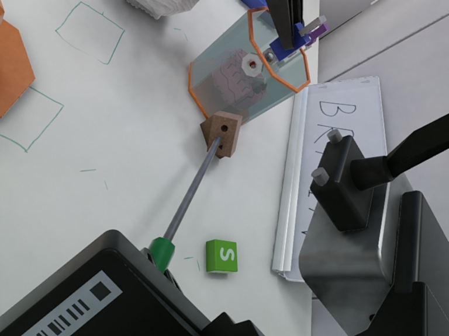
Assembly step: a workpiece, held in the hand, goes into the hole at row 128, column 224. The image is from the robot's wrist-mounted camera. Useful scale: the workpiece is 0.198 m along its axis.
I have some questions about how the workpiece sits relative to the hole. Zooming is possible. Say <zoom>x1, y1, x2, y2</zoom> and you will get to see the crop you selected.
<zoom>170, 90, 270, 190</zoom>
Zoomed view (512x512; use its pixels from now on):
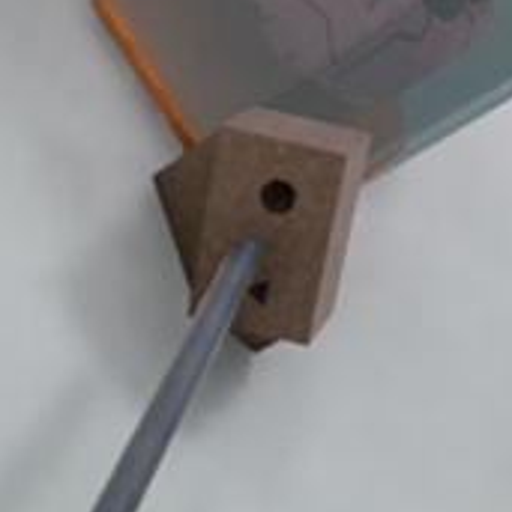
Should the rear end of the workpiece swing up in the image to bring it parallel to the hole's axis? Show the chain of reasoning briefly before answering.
Leading end at (254, 238)
50 mm back along its center line: (189, 365)
If it were straight, that would be at (186, 297)
The difference has a component of 69.8 px down in the image
At about 5.55 px/mm, that's 69.8 / 5.55 = 12.6 mm
Its rear end leans asin(12.6 / 50) = 15° that way, so its leading end points up in the image
Answer: Yes
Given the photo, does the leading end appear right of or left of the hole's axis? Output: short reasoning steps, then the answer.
Leading end at (254, 238), hole at (277, 196)
Gap along the axis ≈ 0.6 mm
Pushed straight in, it lands at (254, 238)
Its miss has a component of 23.2 px left
Scale that way ≈ 4.91 px/mm
Offset = 23.2 / 4.91 = 4.7 mm
Answer: Left
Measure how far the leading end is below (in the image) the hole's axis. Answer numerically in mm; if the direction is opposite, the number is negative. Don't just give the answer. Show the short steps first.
Leading end at (254, 238), hole at (277, 196)
Gap along the axis ≈ 0.6 mm
Pushed straight in, it lands at (254, 238)
Its miss has a component of 42.3 px down in the image
Scale that way ≈ 4.93 px/mm
Offset = 42.3 / 4.93 = 8.6 mm
Answer: 8.6
